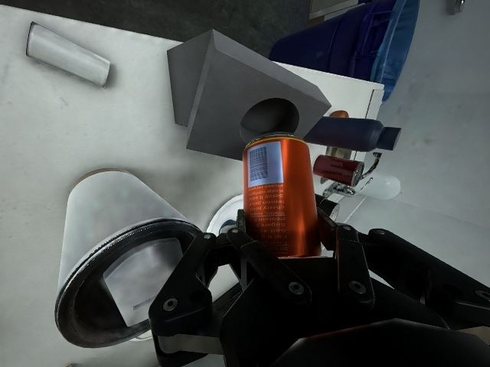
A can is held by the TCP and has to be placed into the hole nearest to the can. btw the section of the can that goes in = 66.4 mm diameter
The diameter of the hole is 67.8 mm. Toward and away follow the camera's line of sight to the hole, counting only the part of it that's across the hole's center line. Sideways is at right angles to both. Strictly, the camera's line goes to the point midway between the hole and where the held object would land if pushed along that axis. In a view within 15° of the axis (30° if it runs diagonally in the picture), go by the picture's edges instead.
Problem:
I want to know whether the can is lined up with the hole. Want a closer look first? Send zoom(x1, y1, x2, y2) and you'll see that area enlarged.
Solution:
zoom(150, 30, 390, 270)
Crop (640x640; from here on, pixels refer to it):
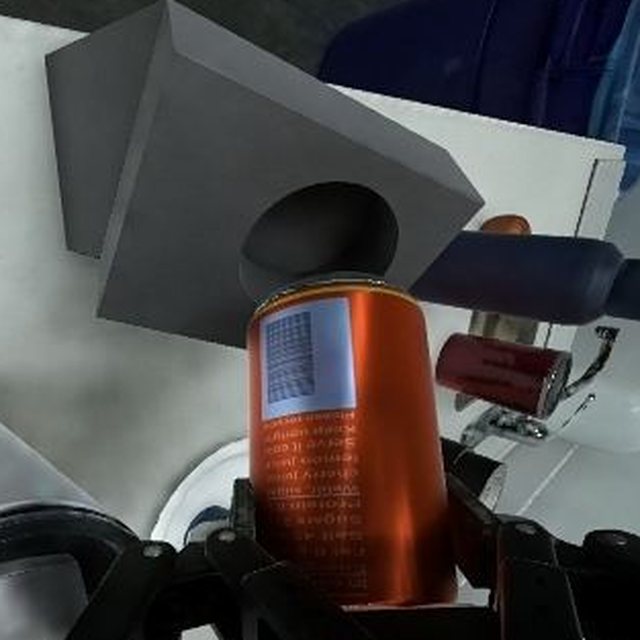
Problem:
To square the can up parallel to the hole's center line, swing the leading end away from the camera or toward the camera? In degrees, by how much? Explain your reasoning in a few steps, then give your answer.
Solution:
If it were straight, the can would be seen about 47° from end-on
It's seen about 64° from end-on
Its back end leans 64 - 47 = 17° away from the camera, so its leading end points toward the camera
So: 17° away
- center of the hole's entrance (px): (318, 259)
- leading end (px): (331, 306)
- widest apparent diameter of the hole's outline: 168 px
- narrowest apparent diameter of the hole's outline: 126 px
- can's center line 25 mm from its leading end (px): (335, 367)
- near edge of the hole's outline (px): (294, 190)
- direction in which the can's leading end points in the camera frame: [-0.01, -0.97, 0.25]
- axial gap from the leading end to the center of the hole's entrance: 28.5 mm
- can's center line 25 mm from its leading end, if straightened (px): (348, 355)
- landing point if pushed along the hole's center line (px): (315, 259)
